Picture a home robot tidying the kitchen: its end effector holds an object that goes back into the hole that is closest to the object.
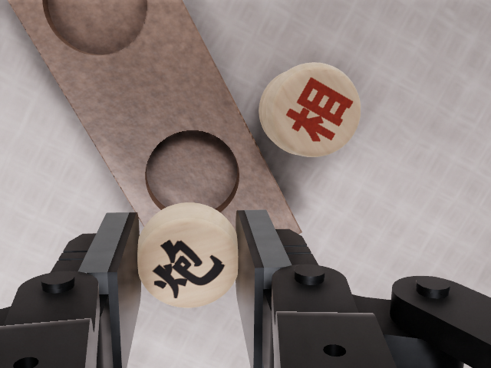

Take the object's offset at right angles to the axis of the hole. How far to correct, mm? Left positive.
-2.1 mm
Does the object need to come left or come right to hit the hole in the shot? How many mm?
Right, 2.1 mm
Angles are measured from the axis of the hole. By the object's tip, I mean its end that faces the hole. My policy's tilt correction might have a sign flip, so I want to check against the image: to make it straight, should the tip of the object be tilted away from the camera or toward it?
The tip should be tilted away from the camera.
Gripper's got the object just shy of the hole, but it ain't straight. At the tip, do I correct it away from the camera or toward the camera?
Away
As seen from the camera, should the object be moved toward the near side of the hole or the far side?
near
